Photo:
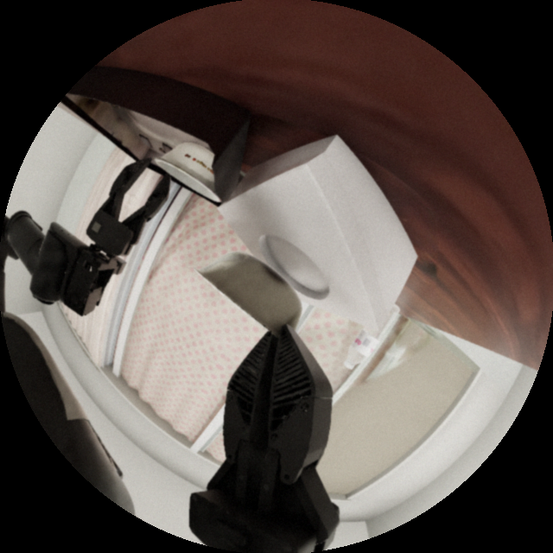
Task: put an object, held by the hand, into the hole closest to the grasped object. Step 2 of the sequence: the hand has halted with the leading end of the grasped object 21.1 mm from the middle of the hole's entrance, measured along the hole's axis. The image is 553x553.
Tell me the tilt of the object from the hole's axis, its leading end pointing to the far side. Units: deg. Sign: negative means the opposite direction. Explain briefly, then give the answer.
If it were straight, the object would be seen about 74° from end-on
It's seen about 76° from end-on
Its rear end leans 76 - 74 = 2° to the far side, so its leading end points to the near side
=> -2
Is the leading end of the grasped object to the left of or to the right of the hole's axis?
Left
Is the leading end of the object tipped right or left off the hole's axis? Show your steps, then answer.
Leading end at (270, 276)
30 mm back along its center line: (249, 301)
If it were straight, that would be at (248, 300)
The difference has a component of 2.4 px right
At about 1.14 px/mm, that's 2.4 / 1.14 = 2.1 mm
Its rear end leans asin(2.1 / 30) = 4° that way, so its leading end points left
=> Left
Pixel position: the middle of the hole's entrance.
(291, 269)
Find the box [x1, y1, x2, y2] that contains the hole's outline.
[258, 234, 329, 299]
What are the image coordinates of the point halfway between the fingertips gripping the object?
(283, 326)
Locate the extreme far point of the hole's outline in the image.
(281, 279)
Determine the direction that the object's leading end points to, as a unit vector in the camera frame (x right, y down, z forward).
[0.61, -0.75, 0.26]
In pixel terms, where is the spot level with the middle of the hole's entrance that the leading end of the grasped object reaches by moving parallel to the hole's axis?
(285, 260)
